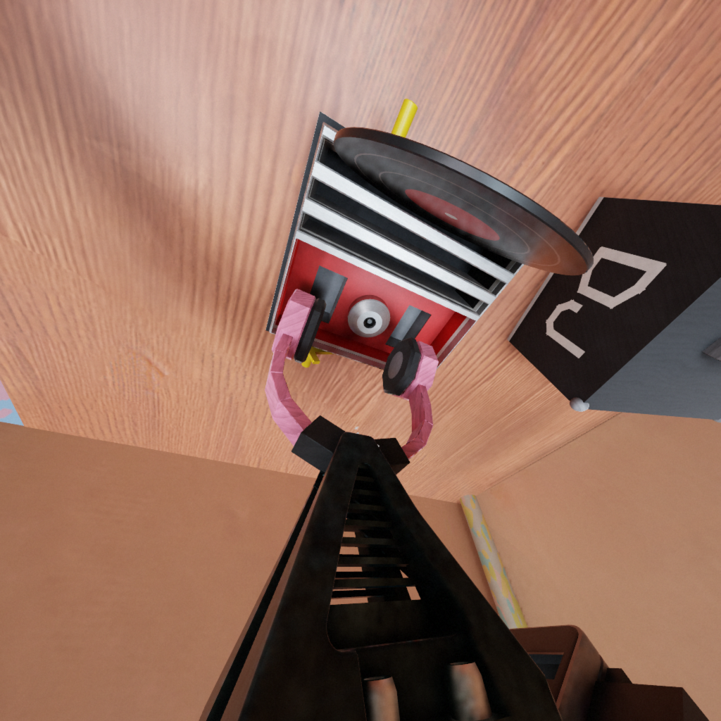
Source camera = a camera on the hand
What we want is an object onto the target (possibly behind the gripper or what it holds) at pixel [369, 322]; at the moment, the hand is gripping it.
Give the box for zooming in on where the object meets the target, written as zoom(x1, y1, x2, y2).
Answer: zoom(250, 250, 440, 440)
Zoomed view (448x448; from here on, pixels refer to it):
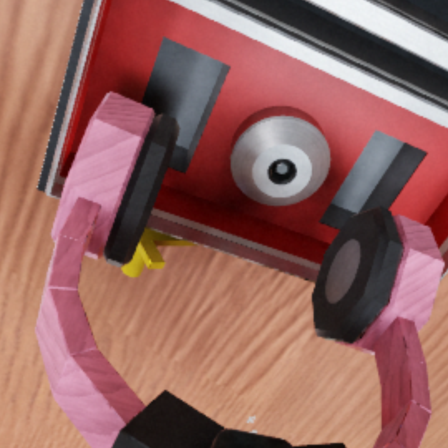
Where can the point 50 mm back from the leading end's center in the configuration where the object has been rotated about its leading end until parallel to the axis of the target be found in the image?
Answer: (262, 296)
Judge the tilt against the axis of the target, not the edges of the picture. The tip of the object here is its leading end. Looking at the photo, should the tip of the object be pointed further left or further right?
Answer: It should be pointed further left.
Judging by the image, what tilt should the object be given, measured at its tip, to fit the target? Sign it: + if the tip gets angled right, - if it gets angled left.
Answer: -4°
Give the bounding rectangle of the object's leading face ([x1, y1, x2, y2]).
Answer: [91, 107, 405, 273]
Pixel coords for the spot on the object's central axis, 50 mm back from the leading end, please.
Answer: (249, 296)
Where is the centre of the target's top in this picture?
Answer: (282, 172)
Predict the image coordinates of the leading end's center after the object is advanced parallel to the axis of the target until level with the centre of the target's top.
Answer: (251, 172)
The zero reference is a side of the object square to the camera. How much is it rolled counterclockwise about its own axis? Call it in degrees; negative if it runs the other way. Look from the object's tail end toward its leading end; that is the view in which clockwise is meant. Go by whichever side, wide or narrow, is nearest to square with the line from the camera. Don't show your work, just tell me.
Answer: -22
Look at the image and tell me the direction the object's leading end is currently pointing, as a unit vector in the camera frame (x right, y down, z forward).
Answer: [0.02, -0.61, 0.79]
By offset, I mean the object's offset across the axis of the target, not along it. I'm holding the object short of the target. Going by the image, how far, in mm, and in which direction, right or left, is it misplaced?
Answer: 11.1 mm, left
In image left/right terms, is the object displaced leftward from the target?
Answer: Yes
